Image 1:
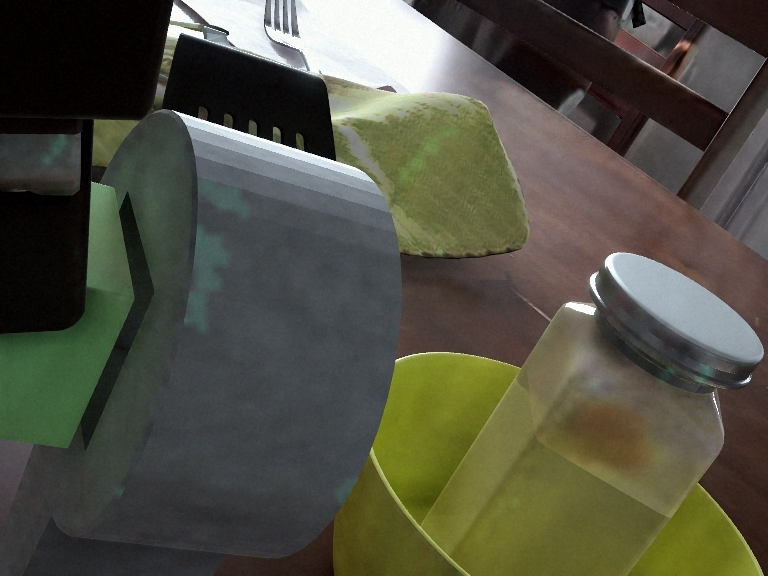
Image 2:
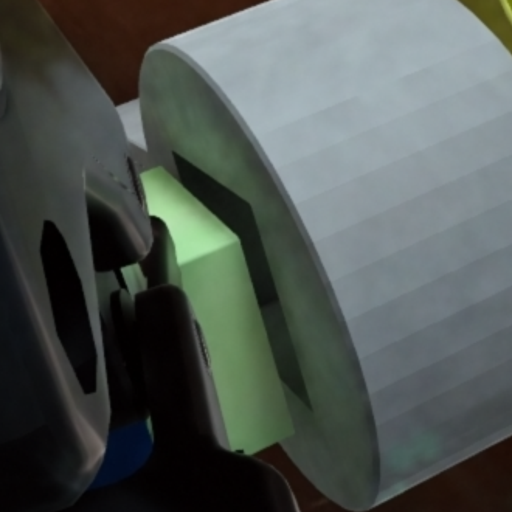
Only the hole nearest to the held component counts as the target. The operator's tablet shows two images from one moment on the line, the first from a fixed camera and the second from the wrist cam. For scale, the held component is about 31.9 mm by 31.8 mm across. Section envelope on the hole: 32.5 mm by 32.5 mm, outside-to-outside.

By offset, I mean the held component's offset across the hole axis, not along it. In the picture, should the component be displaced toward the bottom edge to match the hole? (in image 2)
No
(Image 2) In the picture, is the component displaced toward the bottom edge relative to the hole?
Yes
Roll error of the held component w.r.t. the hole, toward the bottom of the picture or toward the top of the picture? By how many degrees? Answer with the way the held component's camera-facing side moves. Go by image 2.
4° down
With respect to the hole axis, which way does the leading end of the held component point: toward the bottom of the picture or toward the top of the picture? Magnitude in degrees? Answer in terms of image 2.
0°
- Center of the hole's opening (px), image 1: [107, 316]
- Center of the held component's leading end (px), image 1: [91, 314]
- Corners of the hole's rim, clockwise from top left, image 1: [127, 189], [154, 291], [85, 452], [68, 337]
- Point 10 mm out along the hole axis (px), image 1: [48, 304]
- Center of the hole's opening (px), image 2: [236, 270]
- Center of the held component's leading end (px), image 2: [223, 289]
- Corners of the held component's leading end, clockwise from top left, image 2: [160, 164], [239, 236], [296, 435], [211, 330]
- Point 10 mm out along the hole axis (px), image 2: [176, 297]
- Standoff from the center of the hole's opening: 3 mm
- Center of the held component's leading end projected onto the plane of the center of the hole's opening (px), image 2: [241, 281]
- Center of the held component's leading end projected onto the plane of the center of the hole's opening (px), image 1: [109, 318]
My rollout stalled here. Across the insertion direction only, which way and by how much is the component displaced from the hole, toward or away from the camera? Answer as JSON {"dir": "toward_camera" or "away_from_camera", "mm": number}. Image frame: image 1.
{"dir": "toward_camera", "mm": 2}
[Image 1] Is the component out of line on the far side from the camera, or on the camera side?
On the camera side, 2 mm.
